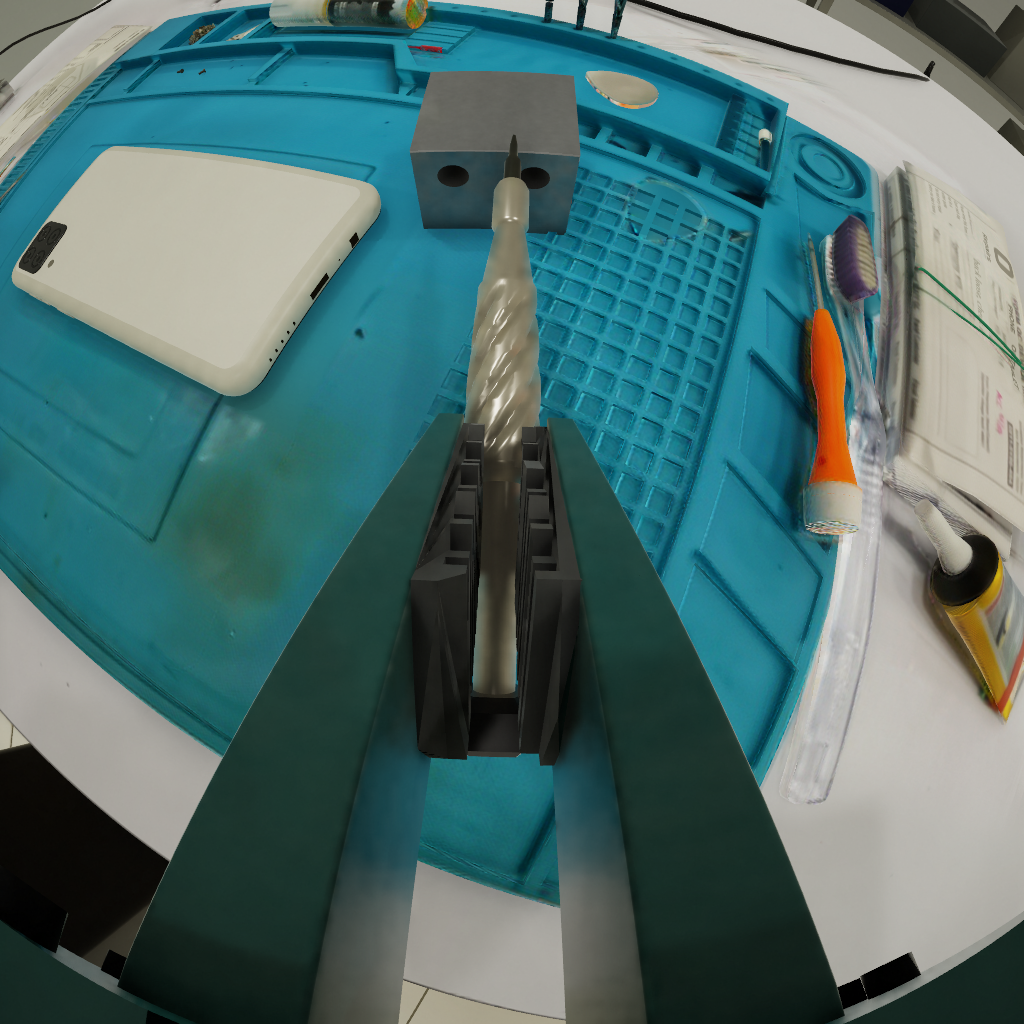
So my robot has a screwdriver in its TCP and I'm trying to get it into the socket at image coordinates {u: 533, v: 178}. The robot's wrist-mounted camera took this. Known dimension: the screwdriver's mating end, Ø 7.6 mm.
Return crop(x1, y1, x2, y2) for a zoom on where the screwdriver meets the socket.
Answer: crop(350, 50, 610, 310)
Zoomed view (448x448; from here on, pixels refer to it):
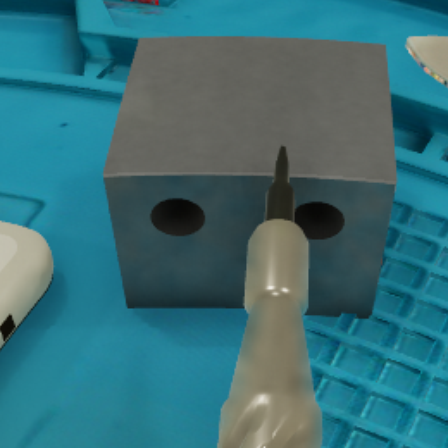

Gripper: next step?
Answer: Swing the screwdriver's back end 3° toward the viewer, pivoting on its leading end. Move the screwdriver 0.005 m to the right and 0.017 m away from the viewer. Then push it straight in.

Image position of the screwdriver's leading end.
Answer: x=282, y=147

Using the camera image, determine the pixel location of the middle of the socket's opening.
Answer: x=316, y=221

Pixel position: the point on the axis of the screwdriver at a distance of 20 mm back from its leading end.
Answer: x=278, y=246

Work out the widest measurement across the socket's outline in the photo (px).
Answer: 55

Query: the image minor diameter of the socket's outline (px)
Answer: 38

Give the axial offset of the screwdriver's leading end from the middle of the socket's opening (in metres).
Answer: 0.003

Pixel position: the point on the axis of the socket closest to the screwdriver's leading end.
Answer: x=316, y=233

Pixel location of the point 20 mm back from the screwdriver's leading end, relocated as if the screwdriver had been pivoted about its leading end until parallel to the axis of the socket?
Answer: x=277, y=240

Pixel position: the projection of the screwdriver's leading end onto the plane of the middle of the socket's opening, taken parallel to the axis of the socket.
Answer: x=283, y=135
